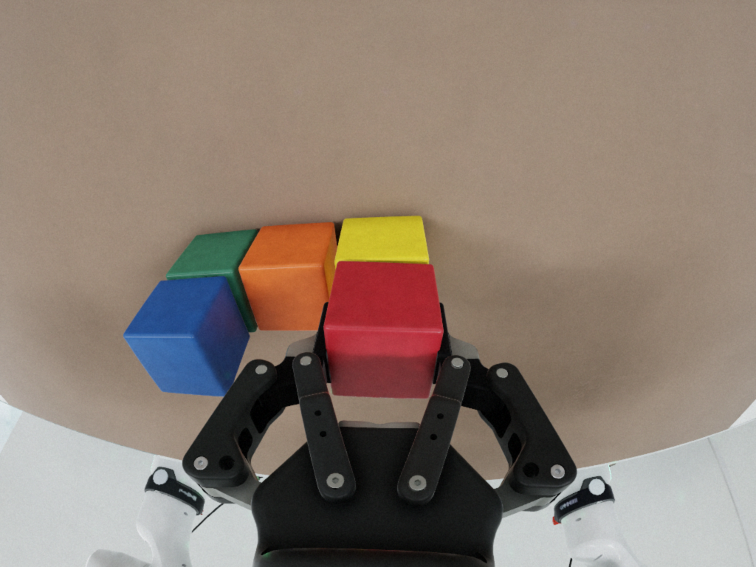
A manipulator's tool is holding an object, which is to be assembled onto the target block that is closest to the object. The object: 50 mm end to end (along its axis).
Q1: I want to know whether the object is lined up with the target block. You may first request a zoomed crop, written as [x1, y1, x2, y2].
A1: [300, 240, 490, 430]
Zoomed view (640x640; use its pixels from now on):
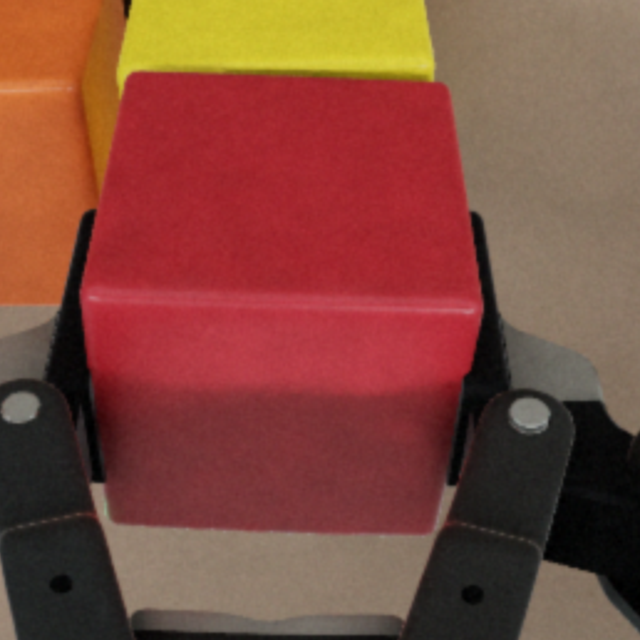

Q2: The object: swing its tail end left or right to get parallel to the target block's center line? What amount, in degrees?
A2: Right, 0.5°

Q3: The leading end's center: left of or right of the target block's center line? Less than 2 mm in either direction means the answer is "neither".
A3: neither

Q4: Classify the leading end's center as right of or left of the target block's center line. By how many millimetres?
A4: Right, 0.3 mm

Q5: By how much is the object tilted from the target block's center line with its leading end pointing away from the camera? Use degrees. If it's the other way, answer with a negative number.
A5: 0.1

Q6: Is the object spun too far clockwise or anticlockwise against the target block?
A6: clockwise

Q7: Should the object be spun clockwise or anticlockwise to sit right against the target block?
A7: anticlockwise

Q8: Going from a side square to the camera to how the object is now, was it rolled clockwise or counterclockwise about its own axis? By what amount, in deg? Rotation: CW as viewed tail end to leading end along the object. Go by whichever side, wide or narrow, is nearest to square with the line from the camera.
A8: Clockwise, 0.6°
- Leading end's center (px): (283, 196)
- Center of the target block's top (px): (281, 191)
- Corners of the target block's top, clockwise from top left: (114, 71), (435, 60), (426, 294), (149, 301)
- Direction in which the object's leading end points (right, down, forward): [0.03, -0.60, 0.80]
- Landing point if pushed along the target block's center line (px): (283, 189)
